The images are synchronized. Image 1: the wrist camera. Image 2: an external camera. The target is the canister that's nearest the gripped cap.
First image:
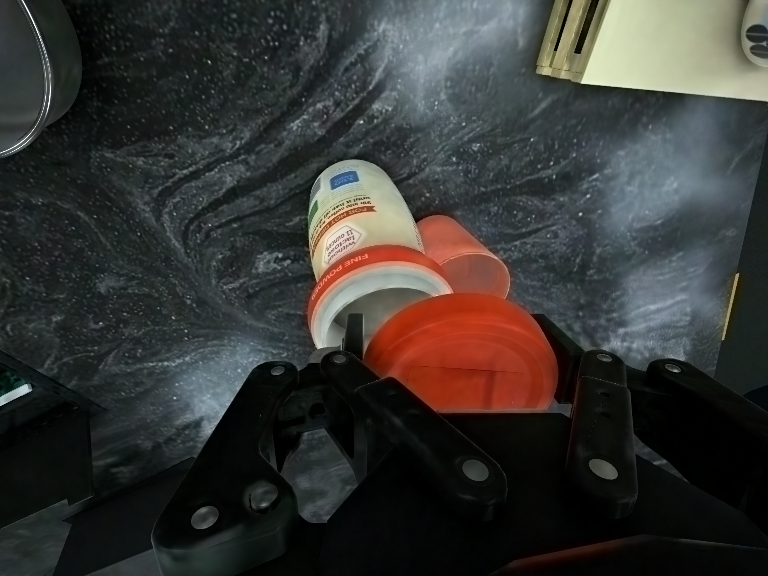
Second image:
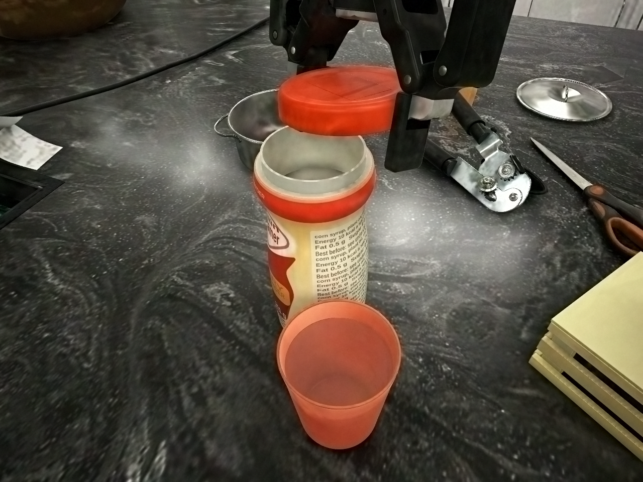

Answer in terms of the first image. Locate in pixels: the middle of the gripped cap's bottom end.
(453, 370)
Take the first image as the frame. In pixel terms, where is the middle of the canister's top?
(390, 339)
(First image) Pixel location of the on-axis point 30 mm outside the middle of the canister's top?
(403, 390)
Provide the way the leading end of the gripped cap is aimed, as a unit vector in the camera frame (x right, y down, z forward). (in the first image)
[-0.03, -0.52, 0.86]
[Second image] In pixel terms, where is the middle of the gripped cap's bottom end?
(347, 109)
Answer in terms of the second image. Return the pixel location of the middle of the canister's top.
(313, 148)
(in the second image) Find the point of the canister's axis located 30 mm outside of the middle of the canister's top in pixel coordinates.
(311, 102)
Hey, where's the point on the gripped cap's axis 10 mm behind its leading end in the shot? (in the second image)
(347, 91)
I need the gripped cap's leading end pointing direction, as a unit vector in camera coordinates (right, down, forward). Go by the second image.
[0.05, 0.82, 0.57]
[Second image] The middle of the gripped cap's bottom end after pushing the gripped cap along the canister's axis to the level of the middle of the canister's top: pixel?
(346, 157)
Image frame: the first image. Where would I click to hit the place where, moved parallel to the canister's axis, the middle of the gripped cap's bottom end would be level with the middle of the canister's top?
(432, 320)
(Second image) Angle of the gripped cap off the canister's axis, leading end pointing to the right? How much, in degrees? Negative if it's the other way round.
2
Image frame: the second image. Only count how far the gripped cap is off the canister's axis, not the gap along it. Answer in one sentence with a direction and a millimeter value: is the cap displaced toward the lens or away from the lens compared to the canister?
It is displaced 9.5 mm toward the lens.
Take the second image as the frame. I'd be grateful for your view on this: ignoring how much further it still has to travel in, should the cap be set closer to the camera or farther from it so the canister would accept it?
farther
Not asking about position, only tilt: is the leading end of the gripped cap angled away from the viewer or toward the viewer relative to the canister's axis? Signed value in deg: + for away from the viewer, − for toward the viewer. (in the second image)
-10
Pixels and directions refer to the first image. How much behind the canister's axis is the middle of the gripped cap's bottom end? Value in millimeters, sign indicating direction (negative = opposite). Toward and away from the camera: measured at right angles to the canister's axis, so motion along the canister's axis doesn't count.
-2.8
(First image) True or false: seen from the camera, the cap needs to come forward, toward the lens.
False
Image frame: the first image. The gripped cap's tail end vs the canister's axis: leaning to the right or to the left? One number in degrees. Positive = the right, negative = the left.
-7
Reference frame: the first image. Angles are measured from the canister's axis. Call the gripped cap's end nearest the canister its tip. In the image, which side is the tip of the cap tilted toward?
Right
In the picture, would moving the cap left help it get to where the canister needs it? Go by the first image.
Yes
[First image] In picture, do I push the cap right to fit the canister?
No
